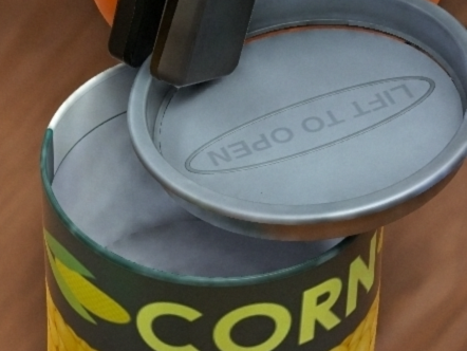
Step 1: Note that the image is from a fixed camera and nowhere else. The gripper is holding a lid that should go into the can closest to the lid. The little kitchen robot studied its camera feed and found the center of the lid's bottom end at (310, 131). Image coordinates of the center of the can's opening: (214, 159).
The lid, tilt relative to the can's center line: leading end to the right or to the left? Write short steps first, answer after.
Leading end at (310, 131)
10 mm back along its center line: (306, 90)
If it were straight, that would be at (312, 91)
The difference has a component of 6.4 px to the left
At about 5.5 px/mm, that's 6.4 / 5.5 = 1.2 mm
Its upper end leans asin(1.2 / 10) = 7° that way, so its leading end points to the right
Answer: Right
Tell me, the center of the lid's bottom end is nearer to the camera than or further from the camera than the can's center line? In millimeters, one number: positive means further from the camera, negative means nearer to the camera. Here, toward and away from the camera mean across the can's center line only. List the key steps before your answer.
Leading end at (310, 131), can at (214, 159)
Gap along the axis ≈ 5.3 mm
Pushed straight in, it lands at (309, 153)
Its miss has a component of 9.2 px further from the camera
Scale that way ≈ 3.64 px/mm
Offset = 9.2 / 3.64 = 2.5 mm
Answer: 2.5
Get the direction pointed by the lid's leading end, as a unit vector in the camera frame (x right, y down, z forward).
[0.14, 0.74, 0.66]
